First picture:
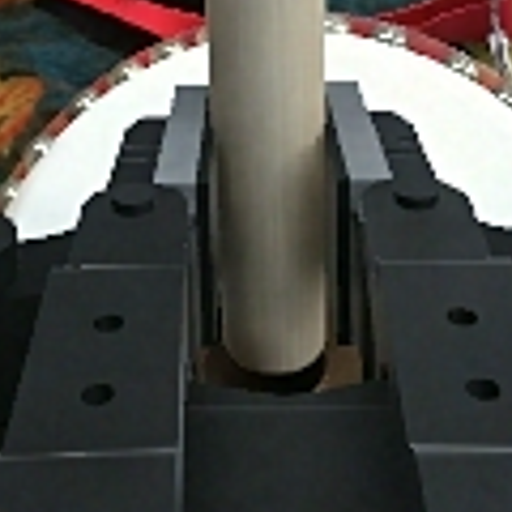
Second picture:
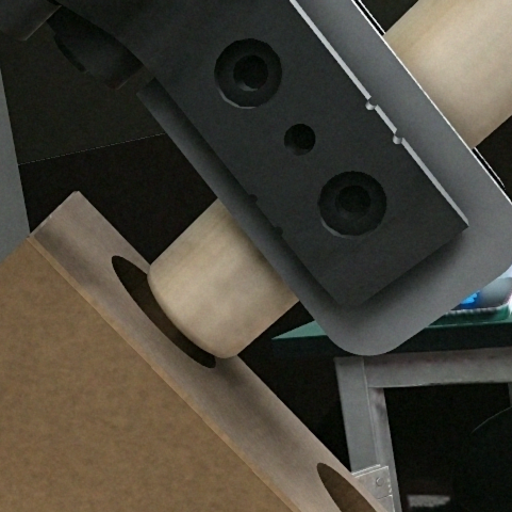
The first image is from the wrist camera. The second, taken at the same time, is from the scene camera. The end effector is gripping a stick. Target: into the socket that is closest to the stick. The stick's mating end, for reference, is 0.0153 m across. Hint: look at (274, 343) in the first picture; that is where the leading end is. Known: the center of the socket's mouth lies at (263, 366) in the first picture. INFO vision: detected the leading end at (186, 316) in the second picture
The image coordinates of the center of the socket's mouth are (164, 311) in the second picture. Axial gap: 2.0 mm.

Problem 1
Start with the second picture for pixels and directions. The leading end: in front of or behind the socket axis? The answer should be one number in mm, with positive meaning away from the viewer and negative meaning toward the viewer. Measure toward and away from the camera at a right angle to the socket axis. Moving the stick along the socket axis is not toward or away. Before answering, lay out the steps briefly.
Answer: The second picture: leading end at (186, 316), socket at (164, 311)
The first picture: leading end at (274, 343), socket at (263, 366)
Let g be the gap along the axis, d the offset away from the second picture's camera, and s the offset downward in the second picture
s ≈ 2.3 mm
In the second picture it looks 1.6 mm out along the axis: 0.98 g + 0.2 d = 1.6
In the first picture it looks 2.1 mm across the axis (right is positive): -1.0 d + 0.09 s = 2.1
Solving: g = 2.0 mm, d = -1.9 mm
=> -1.9
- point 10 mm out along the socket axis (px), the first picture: (254, 309)
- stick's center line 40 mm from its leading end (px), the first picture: (267, 99)
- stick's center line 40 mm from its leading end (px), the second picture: (451, 71)
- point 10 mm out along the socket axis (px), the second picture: (224, 255)
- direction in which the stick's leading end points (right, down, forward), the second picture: [-0.66, 0.63, 0.40]
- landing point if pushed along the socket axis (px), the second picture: (174, 327)
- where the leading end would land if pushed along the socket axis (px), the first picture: (275, 354)
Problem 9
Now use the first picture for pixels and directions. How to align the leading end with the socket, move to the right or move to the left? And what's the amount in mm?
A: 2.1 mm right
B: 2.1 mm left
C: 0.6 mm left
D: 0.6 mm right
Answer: B
